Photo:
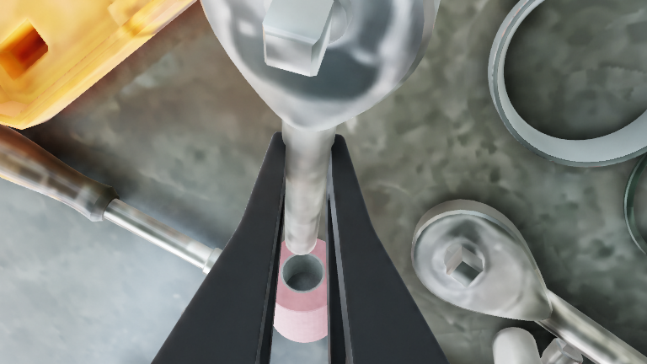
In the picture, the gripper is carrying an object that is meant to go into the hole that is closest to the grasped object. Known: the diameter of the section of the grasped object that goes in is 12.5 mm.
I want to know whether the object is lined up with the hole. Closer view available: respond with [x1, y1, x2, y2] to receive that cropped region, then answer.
[190, 110, 380, 300]
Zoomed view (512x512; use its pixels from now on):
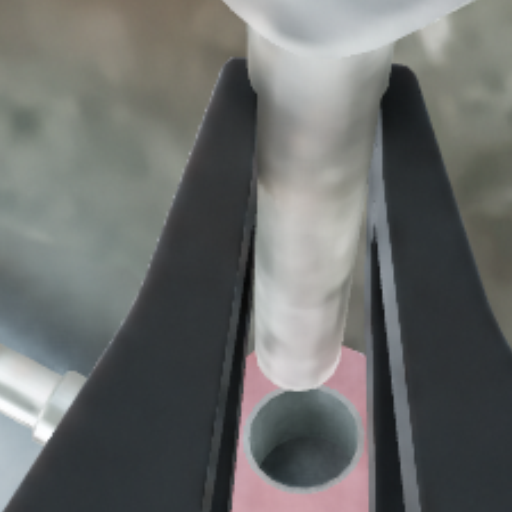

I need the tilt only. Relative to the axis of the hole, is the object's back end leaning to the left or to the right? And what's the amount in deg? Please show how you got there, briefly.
Leading end at (297, 353)
50 mm back along its center line: (308, 212)
If it were straight, that would be at (284, 149)
The difference has a component of 20.3 px to the right
At about 8.46 px/mm, that's 20.3 / 8.46 = 2.4 mm
Its back end leans asin(2.4 / 50) = 3° that way, so its leading end points to the left
Final answer: Right, 3°

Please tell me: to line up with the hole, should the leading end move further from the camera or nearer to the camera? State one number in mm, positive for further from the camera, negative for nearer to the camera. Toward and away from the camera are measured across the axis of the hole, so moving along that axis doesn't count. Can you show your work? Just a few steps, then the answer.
Leading end at (297, 353), hole at (303, 436)
Gap along the axis ≈ 29.0 mm
Pushed straight in, it lands at (303, 438)
Its miss has a component of 1.6 px nearer to the camera
Scale that way ≈ 5.51 px/mm
Offset = 1.6 / 5.51 = 0.3 mm
Final answer: 0.3

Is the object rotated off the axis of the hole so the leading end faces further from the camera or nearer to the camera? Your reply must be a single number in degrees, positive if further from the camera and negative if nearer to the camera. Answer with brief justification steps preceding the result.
If it were straight, the object would be seen about 29° from end-on
It's seen about 19° from end-on
Its back end leans 29 - 19 = 10° nearer to the camera, so its leading end points further from the camera
Final answer: 10

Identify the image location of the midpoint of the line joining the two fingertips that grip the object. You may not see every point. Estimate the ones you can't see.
(317, 87)

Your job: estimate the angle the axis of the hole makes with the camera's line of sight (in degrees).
26°

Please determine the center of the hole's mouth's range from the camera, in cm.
23.6 cm

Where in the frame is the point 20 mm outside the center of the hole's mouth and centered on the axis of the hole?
(299, 379)

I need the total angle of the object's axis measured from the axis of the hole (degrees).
10°
